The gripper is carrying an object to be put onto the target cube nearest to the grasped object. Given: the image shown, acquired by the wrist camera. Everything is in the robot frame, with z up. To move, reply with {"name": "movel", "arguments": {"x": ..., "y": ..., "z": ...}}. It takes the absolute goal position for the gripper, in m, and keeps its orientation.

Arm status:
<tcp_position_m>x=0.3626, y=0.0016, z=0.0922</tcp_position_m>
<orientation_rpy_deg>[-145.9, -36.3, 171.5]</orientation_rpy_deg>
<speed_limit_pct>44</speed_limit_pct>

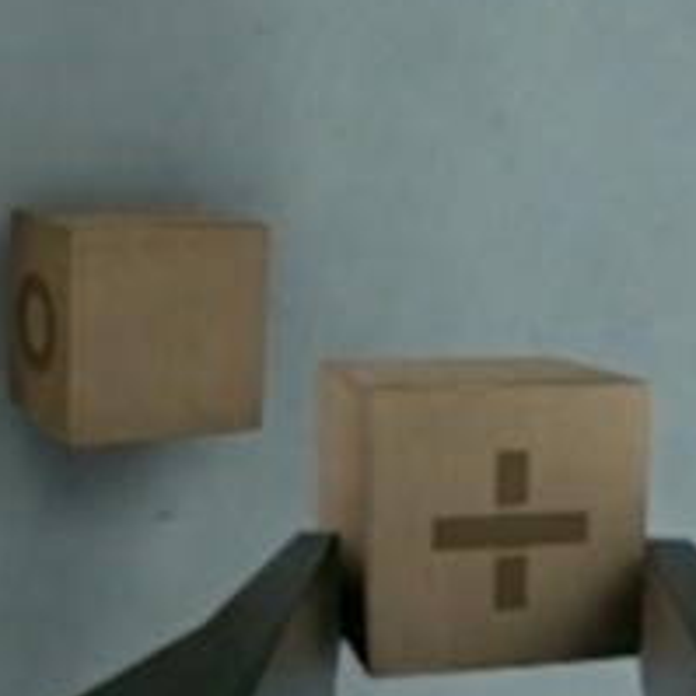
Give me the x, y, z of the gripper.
x=0.3626, y=0.0016, z=0.0922
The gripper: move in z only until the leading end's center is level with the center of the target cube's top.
{"name": "movel", "arguments": {"x": 0.3626, "y": 0.0016, "z": 0.0506}}
